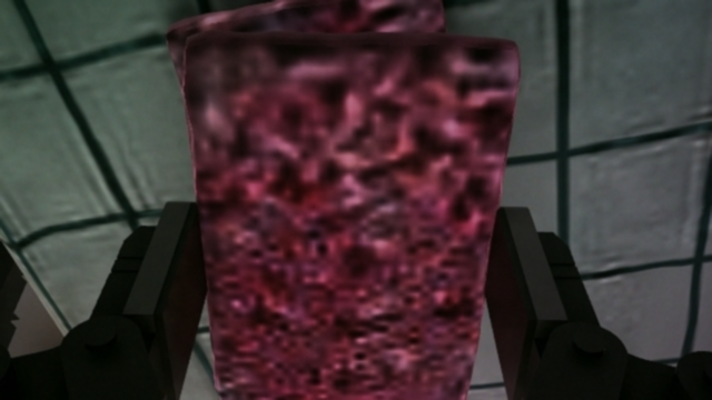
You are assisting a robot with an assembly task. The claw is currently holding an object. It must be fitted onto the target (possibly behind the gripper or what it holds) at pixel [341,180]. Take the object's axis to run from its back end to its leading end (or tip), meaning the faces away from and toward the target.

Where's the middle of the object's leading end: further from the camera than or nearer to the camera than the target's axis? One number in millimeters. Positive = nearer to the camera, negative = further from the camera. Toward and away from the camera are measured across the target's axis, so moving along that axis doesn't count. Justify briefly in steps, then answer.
Leading end at (346, 239), target at (341, 180)
Gap along the axis ≈ 27.6 mm
Pushed straight on, it lands at (346, 160)
Its miss has a component of 19.9 px nearer to the camera
Scale that way ≈ 3.2 px/mm
Offset = 19.9 / 3.2 = 6.2 mm
Answer: 6.2

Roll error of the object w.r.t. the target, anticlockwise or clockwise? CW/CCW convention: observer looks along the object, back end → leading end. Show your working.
Across its leading end, its midline runs from (202, 236) to (489, 242)
Matched to the target, that would run from (208, 261) to (490, 217)
So it's rolled about 12° clockwise
Answer: Clockwise

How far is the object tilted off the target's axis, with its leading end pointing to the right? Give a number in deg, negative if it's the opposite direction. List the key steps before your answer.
Leading end at (346, 239)
10 mm back along its center line: (345, 268)
If it were straight, that would be at (346, 273)
The difference has a component of 0.7 px to the left
At about 4.92 px/mm, that's 0.7 / 4.92 = 0.1 mm
Its back end leans asin(0.1 / 10) = 1° that way, so its leading end points to the right
Answer: 1

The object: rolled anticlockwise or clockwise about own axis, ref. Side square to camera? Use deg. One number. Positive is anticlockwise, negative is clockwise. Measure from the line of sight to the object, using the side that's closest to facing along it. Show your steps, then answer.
Across its leading end, its midline runs from (202, 236) to (489, 242)
Square to the camera, that would run from (202, 236) to (489, 242)
So it's rolled about 0°
Answer: 0

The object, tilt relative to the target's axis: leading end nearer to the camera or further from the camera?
Further

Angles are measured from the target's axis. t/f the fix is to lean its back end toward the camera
false

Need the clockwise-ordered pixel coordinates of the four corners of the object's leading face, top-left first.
(179, 24), (521, 32), (466, 394), (218, 390)

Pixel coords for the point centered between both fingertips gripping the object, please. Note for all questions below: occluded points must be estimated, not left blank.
(347, 245)

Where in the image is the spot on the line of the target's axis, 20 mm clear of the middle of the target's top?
(341, 236)

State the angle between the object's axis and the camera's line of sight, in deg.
36 degrees
